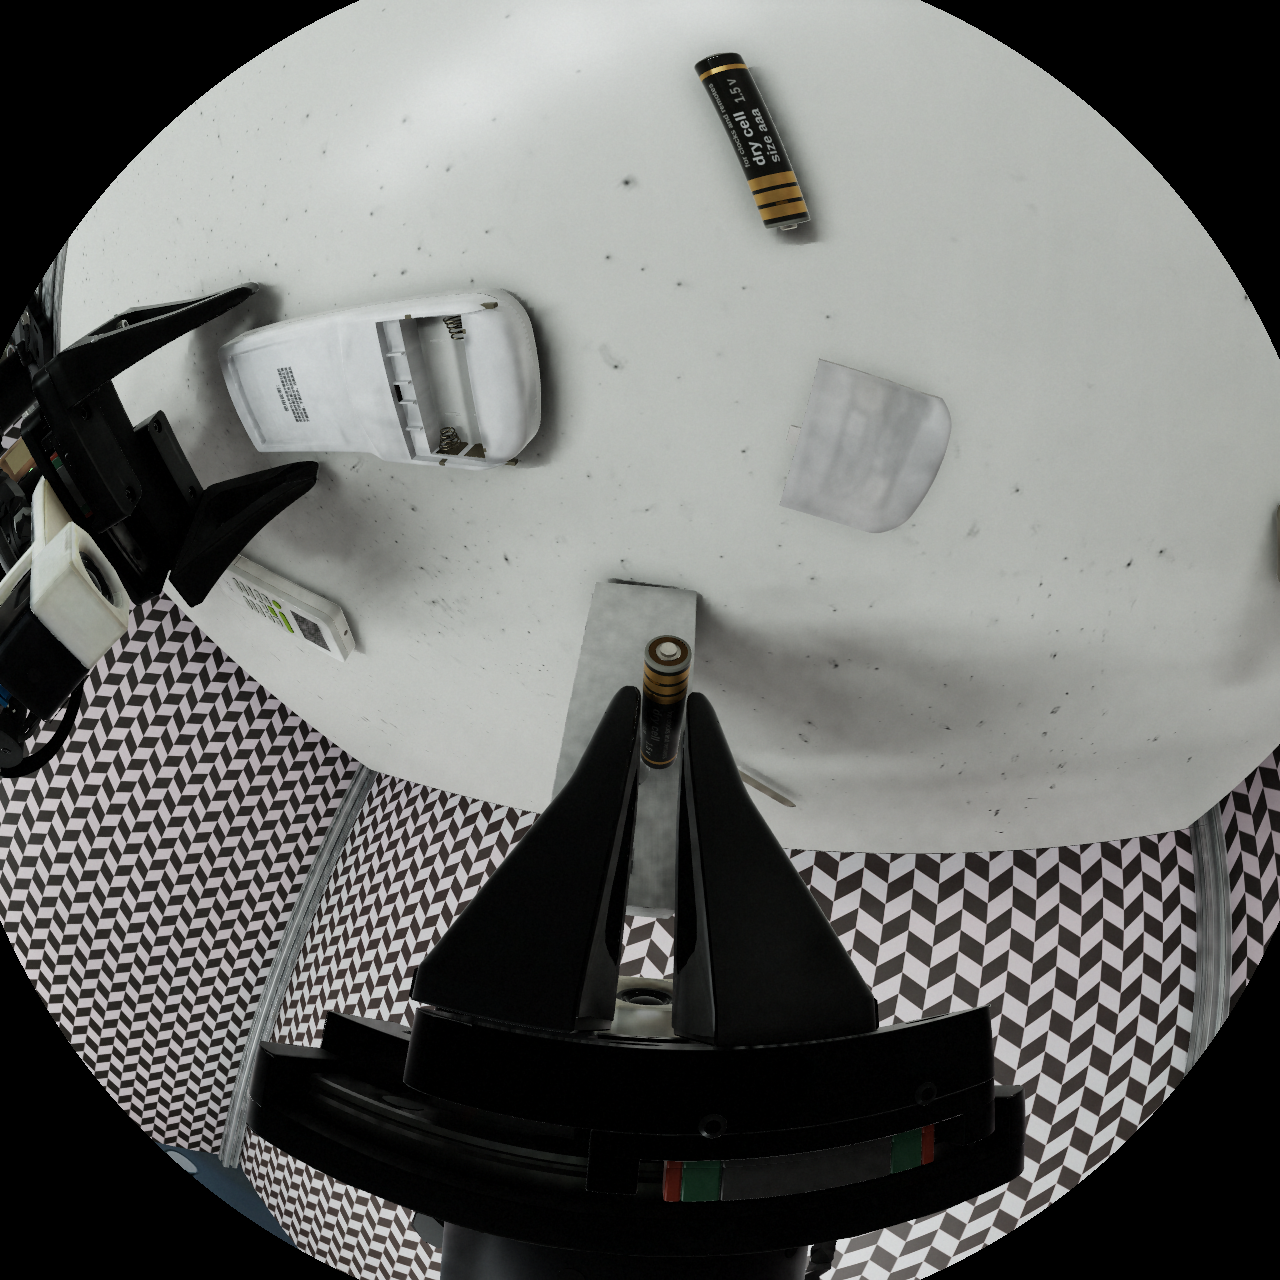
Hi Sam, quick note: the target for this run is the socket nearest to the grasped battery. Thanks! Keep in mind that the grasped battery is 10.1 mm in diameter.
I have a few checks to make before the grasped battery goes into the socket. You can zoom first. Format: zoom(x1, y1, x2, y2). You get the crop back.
zoom(560, 660, 720, 820)
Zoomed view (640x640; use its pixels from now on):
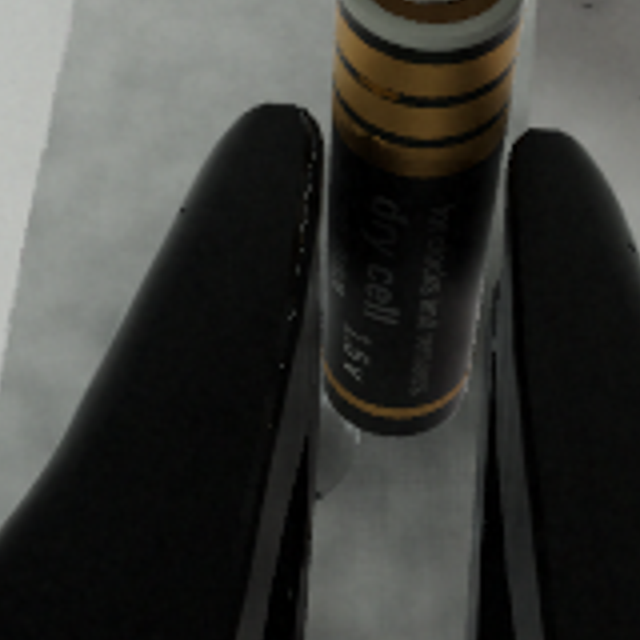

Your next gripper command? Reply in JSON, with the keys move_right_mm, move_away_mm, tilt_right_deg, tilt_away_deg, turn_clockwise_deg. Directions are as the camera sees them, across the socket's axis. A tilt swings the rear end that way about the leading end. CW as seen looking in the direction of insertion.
{"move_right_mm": -8.2, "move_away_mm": -2.2, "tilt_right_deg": 1, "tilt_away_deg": -8, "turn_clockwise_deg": 0}
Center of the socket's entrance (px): [273, 432]
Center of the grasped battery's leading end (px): [393, 383]
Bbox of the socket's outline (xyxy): [188, 355, 358, 512]
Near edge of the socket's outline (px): [266, 512]
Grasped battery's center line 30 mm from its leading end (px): [419, 114]
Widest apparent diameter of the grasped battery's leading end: 145 px
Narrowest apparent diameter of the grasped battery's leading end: 123 px
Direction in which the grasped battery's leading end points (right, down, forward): [-0.02, 0.70, 0.71]
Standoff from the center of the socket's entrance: 5.5 mm
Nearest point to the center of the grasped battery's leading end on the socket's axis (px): [273, 403]
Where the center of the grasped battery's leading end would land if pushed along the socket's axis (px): [389, 412]
